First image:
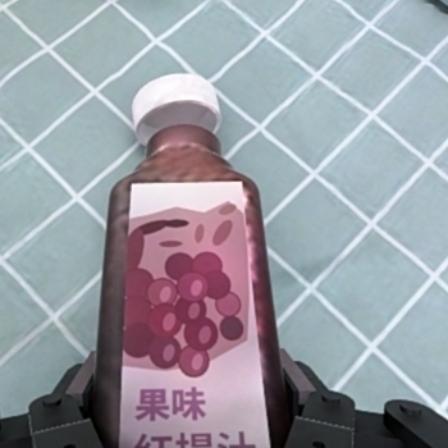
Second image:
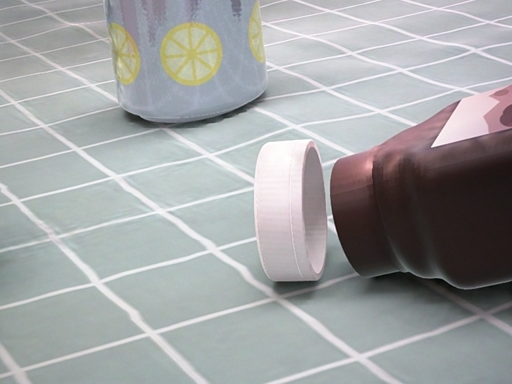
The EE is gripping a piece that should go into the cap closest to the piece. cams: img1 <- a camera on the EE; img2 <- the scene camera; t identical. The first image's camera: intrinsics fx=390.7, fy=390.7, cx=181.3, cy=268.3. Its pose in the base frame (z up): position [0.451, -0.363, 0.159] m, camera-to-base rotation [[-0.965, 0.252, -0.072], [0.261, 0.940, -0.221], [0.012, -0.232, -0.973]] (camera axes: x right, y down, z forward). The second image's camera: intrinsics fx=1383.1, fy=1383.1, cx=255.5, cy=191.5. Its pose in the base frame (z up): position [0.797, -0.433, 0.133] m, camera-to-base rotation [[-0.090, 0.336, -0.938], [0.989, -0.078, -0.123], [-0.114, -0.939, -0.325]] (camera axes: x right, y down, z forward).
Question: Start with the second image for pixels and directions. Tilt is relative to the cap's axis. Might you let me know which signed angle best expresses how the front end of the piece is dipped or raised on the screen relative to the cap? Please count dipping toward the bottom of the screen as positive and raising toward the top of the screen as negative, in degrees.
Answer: +10°
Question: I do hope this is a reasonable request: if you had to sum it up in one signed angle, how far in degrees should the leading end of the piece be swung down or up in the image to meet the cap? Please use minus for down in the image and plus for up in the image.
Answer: +10°
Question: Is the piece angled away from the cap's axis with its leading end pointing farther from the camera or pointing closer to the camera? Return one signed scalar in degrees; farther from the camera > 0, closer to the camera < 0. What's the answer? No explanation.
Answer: 13
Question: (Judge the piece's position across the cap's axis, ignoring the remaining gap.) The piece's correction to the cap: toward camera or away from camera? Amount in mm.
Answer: Toward camera, 1.6 mm.
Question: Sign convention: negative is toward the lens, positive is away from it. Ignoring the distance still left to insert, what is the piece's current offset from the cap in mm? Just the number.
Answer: 1.6
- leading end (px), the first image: (183, 153)
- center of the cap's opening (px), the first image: (178, 128)
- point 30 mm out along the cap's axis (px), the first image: (188, 186)
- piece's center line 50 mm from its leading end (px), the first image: (186, 245)
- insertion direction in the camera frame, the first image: [-0.16, -0.96, 0.23]
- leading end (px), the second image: (355, 217)
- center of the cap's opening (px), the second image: (315, 209)
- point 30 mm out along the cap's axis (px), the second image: (418, 205)
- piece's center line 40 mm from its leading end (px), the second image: (488, 186)
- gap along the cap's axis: 11.6 mm
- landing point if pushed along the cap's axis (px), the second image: (316, 218)
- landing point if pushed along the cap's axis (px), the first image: (179, 131)
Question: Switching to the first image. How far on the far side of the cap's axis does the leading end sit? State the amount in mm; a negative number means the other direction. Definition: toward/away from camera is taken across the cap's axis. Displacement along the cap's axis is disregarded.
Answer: 3.0
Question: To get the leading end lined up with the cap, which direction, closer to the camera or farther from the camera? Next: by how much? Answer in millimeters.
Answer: closer, 3.0 mm
